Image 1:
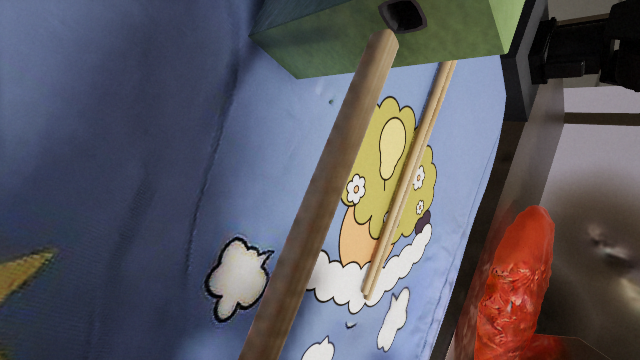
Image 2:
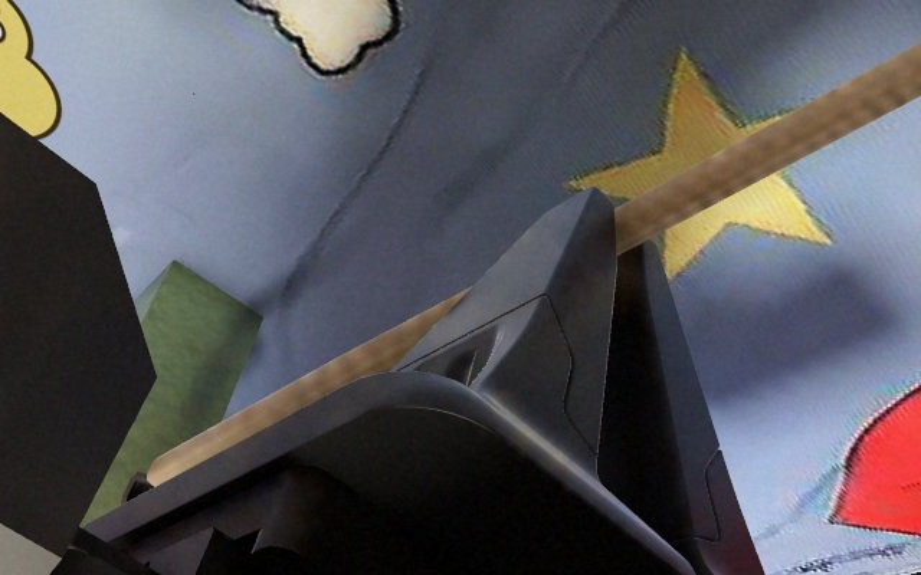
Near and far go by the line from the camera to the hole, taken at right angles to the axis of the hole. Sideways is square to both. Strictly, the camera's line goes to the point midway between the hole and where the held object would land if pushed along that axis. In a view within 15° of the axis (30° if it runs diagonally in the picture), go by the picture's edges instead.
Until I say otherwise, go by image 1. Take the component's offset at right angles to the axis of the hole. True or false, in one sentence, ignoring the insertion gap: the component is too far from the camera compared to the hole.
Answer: True, it is too far from the camera.

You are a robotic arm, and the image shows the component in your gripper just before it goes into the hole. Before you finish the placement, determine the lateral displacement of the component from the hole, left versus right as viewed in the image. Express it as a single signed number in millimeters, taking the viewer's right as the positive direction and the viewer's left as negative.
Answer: -1.9 mm

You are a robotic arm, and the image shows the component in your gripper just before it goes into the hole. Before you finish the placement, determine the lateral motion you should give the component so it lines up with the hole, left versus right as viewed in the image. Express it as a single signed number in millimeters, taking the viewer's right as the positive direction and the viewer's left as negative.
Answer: +1.9 mm

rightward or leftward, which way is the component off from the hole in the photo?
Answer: leftward

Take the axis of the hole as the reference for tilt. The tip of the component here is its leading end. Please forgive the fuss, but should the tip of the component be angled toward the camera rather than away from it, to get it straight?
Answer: Yes

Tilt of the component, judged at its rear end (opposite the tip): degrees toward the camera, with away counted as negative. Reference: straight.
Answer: 6°

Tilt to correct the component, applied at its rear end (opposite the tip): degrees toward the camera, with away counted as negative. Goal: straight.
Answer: -6°
